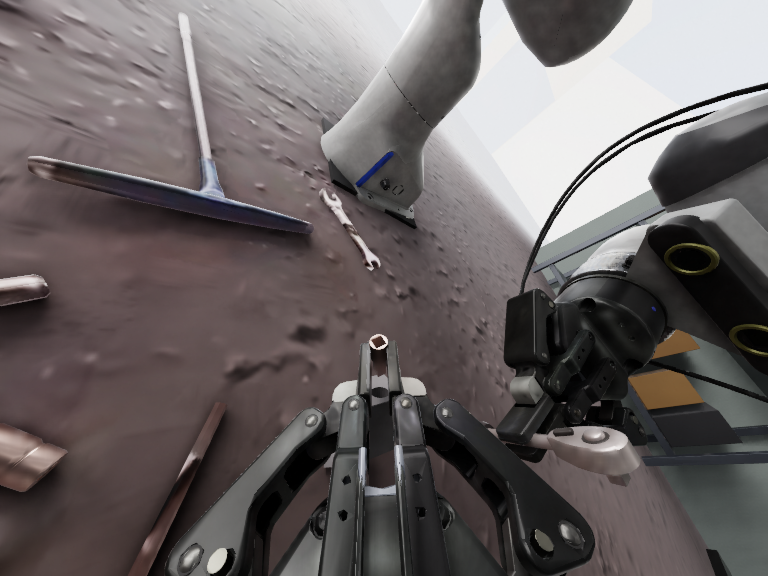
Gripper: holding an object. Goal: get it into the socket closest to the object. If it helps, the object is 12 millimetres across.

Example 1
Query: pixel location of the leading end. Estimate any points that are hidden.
[380, 371]

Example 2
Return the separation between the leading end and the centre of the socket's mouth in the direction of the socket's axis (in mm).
15 mm

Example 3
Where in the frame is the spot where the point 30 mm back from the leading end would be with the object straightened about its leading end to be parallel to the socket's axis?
[381, 330]

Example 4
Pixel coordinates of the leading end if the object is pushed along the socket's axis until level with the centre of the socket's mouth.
[379, 391]

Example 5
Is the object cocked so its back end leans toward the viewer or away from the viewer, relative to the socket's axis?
Toward

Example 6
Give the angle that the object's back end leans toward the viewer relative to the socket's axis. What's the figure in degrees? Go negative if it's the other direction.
32

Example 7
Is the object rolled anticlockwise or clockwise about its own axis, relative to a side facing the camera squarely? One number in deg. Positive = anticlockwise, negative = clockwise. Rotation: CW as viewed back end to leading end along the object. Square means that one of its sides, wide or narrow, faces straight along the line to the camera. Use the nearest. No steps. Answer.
25

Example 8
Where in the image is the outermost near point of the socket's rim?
[379, 397]

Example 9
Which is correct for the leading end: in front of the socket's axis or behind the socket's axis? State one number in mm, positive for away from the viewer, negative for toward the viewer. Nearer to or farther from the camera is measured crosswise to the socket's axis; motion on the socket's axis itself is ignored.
1

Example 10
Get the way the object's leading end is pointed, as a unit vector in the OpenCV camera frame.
[0.01, 0.76, 0.65]

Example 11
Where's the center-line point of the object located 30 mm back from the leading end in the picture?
[378, 345]

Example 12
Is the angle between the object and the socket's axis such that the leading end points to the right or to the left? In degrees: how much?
Right, 3 degrees

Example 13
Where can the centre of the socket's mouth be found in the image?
[379, 392]

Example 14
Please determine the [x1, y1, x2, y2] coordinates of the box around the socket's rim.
[370, 387, 389, 397]

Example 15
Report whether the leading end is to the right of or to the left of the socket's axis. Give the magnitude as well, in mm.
0 mm
